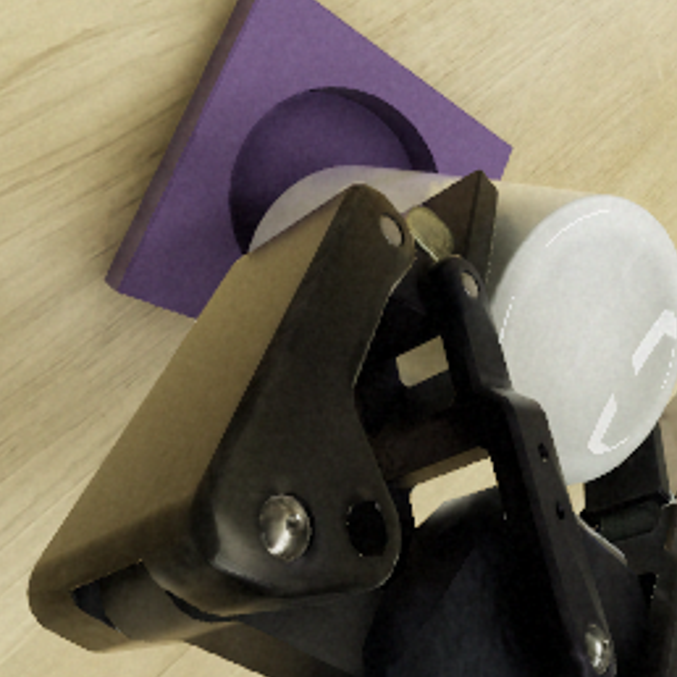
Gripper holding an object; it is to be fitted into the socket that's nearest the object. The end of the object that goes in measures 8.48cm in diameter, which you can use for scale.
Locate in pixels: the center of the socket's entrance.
[347, 205]
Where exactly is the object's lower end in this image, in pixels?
[357, 278]
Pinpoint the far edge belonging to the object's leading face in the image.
[449, 292]
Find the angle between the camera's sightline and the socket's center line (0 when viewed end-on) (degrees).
24°
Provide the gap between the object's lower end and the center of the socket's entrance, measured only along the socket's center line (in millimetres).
7.9 mm
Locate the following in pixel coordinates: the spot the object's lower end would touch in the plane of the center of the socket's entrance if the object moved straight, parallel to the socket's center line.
[349, 276]
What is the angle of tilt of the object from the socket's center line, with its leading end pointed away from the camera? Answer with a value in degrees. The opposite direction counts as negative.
0
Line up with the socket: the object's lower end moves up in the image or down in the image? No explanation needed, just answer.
up
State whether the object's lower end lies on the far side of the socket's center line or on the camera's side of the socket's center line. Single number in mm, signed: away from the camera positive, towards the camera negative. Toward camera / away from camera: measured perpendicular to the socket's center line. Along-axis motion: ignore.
5.6
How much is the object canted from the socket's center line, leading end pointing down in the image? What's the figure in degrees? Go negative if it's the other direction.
0
